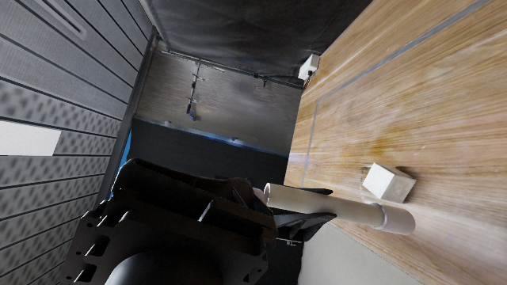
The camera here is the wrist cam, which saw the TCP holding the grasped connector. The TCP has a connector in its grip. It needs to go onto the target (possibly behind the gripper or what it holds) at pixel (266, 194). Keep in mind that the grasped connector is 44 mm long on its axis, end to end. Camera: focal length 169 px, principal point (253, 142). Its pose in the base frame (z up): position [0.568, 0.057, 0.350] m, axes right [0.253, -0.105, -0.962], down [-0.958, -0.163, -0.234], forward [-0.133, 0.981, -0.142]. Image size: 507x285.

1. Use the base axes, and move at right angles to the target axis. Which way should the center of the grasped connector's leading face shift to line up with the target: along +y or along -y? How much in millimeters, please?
Can't tell exactly from this view: probably between 0.0 mm and 11.0 mm +y. I'd look again from closer, or from another side.
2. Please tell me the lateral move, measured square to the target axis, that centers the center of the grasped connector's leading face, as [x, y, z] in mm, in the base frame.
[11.3, 6.2, 0.0]
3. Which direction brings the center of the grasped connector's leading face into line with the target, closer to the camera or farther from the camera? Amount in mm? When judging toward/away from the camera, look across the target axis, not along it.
Hard to tell from this view: somewhere between 11.0 mm closer and 7.0 mm farther. A closer look or another angle would help.
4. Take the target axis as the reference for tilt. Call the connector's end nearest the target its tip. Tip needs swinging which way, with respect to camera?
Toward the camera.
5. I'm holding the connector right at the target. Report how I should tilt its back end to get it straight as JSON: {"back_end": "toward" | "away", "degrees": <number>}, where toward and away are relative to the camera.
{"back_end": "away", "degrees": 25}
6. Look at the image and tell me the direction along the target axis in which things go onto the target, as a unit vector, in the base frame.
[0.00, 0.00, -1.00]
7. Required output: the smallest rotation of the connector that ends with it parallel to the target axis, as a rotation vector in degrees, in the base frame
[-22, -12, 0]
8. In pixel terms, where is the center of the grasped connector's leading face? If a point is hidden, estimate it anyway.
(256, 203)
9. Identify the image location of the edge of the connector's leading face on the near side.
(265, 206)
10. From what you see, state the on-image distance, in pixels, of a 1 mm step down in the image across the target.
0.9
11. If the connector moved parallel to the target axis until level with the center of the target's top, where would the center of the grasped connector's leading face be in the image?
(264, 205)
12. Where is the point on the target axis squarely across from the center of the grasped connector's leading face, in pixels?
(258, 192)
